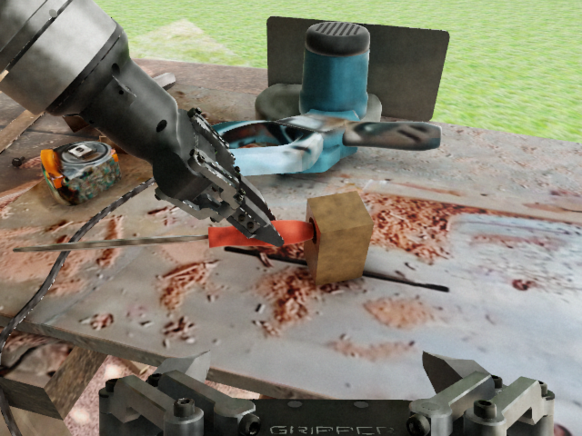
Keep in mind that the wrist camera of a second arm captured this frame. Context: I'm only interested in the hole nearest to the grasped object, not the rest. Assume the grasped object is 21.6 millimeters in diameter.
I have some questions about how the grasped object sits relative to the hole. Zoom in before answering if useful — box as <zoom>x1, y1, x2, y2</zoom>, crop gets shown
<zoom>240, 160, 360, 280</zoom>
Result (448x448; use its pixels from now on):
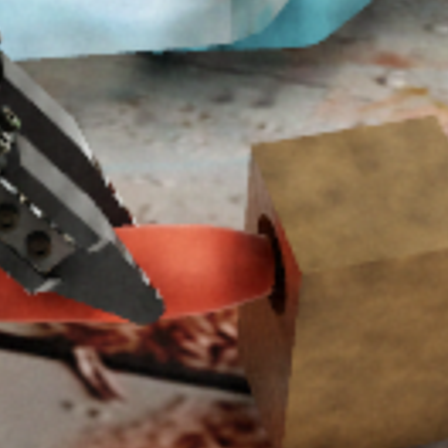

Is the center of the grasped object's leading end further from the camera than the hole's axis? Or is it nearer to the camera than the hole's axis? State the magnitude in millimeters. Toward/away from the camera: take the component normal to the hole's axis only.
Hard to tell from this view: somewhere between 3 mm nearer and 11 mm further. I'd look again from closer, or from another side.
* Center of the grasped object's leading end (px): [266, 264]
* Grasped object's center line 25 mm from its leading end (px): [161, 271]
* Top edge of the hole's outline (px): [262, 212]
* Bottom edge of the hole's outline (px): [280, 316]
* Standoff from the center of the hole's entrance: 1 mm
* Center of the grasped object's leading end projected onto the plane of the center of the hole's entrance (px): [271, 263]
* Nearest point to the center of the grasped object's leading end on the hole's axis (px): [266, 265]
